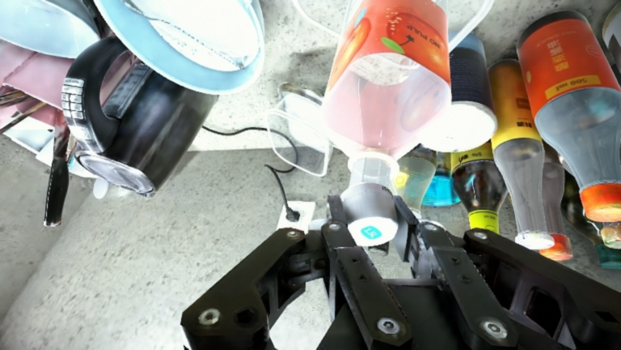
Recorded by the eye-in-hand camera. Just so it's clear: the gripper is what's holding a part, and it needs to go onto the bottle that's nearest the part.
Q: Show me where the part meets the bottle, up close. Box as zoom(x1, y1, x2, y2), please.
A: zoom(320, 150, 420, 250)
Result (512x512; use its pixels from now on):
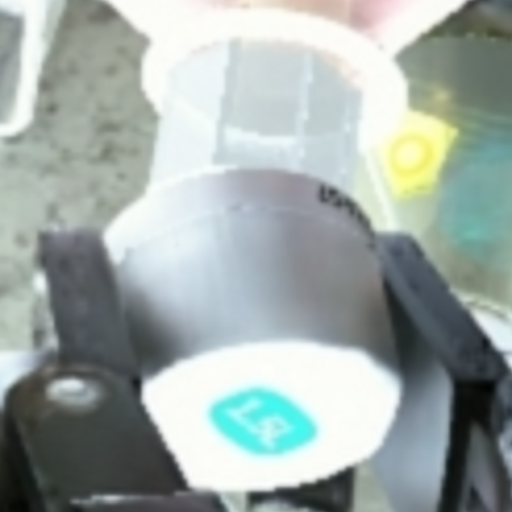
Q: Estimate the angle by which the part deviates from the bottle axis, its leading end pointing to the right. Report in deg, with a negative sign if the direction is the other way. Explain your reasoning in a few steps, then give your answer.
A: Leading end at (233,256)
20 mm back along its center line: (260,406)
If it were straight, that would be at (211,421)
The difference has a component of 46.2 px to the right
At about 9.69 px/mm, that's 46.2 / 9.69 = 4.8 mm
Its tail end leans asin(4.8 / 20) = 14° that way, so its leading end points to the left
So: -14
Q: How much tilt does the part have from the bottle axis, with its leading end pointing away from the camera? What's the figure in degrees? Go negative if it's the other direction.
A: 12
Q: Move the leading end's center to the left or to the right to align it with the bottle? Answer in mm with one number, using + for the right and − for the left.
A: 0.7
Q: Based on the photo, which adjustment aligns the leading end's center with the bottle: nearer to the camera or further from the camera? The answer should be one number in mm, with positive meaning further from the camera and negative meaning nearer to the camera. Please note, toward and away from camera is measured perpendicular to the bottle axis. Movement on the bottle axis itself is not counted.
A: 7.7
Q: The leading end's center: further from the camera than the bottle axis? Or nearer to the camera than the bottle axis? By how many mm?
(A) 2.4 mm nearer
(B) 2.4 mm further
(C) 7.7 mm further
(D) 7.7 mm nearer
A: D
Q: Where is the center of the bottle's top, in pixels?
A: (244,219)
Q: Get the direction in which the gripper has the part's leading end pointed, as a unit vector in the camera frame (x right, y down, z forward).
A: [0.00, -0.72, 0.69]
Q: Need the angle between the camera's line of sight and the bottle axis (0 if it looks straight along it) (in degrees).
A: 62
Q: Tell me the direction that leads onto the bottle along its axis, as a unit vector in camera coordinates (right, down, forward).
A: [0.22, -0.84, 0.49]
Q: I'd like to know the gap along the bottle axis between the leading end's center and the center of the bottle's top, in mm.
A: 9.2
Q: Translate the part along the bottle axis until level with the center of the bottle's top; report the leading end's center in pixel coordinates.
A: (242,188)
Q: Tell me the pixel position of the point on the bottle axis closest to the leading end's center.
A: (235,286)
